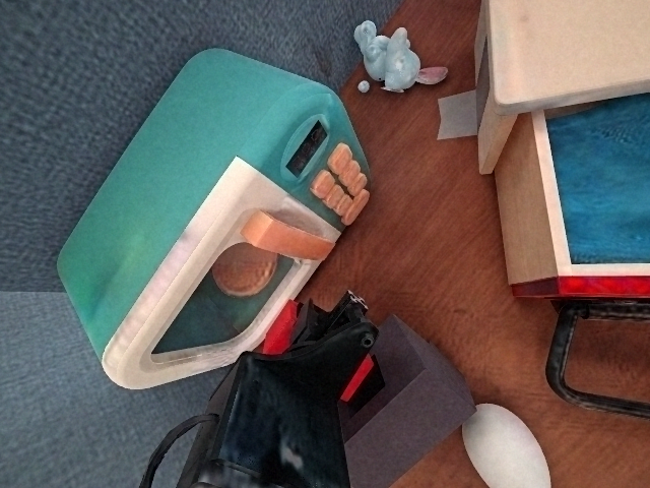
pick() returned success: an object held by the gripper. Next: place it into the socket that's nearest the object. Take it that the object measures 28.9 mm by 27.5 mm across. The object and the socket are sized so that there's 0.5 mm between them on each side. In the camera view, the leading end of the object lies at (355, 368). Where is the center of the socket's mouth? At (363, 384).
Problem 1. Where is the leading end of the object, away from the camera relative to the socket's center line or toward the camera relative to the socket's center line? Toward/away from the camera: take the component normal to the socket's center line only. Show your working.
Leading end at (355, 368), socket at (363, 384)
Gap along the axis ≈ 5.7 mm
Pushed straight in, it lands at (361, 373)
Its miss has a component of 6.3 px away from the camera
Scale that way ≈ 0.91 px/mm
Offset = 6.3 / 0.91 = 6.9 mm
Answer: away
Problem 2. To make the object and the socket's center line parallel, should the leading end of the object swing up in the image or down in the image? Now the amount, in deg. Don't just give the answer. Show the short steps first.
Leading end at (355, 368)
50 mm back along its center line: (290, 333)
If it were straight, that would be at (296, 323)
The difference has a component of 11.8 px down in the image
At about 1.72 px/mm, that's 11.8 / 1.72 = 6.9 mm
Its tail end leans asin(6.9 / 50) = 8° that way, so its leading end points up in the image
Answer: down, 8°
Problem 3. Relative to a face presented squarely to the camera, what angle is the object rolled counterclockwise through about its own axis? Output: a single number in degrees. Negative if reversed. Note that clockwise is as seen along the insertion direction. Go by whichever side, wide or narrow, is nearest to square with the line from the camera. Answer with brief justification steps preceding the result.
Across its leading end, its midline runs from (342, 386) to (368, 351)
Square to the camera, that would run from (346, 391) to (364, 347)
So it's rolled about 25° clockwise
Answer: -25
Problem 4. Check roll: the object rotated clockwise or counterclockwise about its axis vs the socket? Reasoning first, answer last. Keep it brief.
Across its leading end, its midline runs from (342, 386) to (368, 351)
Matched to the socket, that would run from (342, 384) to (368, 352)
So it's rolled about 6° counterclockwise
Answer: counterclockwise
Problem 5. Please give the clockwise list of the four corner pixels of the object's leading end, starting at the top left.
(362, 339), (375, 364), (347, 402), (338, 372)
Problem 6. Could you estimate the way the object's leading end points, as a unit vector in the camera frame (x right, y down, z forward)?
[0.82, 0.53, 0.21]
